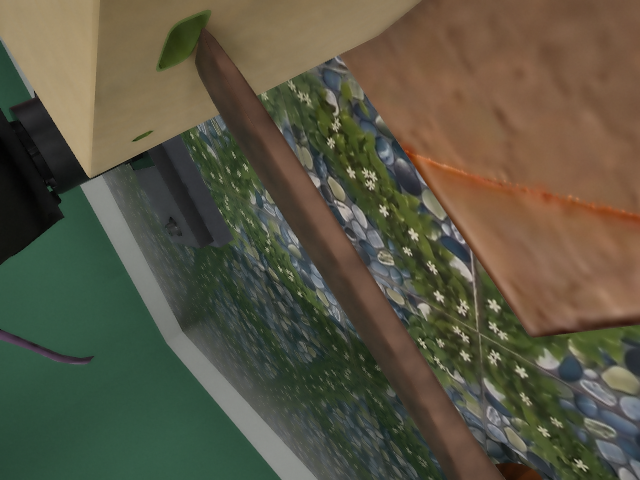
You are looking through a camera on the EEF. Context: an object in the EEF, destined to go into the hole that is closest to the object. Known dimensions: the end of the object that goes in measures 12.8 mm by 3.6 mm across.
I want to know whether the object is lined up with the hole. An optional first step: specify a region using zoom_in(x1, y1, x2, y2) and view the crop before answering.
zoom_in(90, 0, 470, 380)
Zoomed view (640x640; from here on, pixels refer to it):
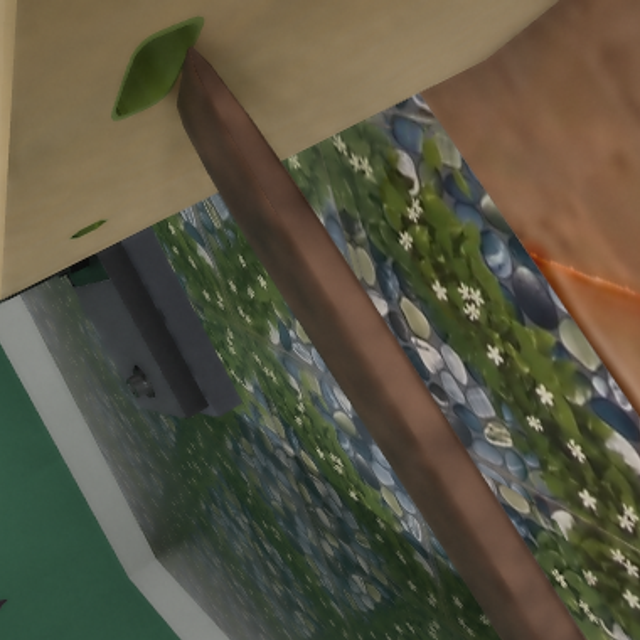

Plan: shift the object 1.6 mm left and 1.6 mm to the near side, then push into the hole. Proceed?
Not yet. Tilt the object's tail end 3° left, pivoting on its leading end. Roll it 8° clockwise, as seen from its tail end. Then make that move, and push it straight in.

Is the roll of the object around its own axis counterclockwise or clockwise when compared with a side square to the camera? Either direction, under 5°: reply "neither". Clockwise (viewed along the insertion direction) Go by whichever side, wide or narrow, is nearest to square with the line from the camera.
clockwise
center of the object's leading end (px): [183, 78]
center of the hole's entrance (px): [153, 73]
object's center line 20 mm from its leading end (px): [336, 319]
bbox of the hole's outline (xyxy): [115, 24, 197, 115]
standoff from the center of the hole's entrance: 0.8 mm
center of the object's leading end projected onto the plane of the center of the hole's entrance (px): [177, 68]
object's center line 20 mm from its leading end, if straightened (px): [323, 326]
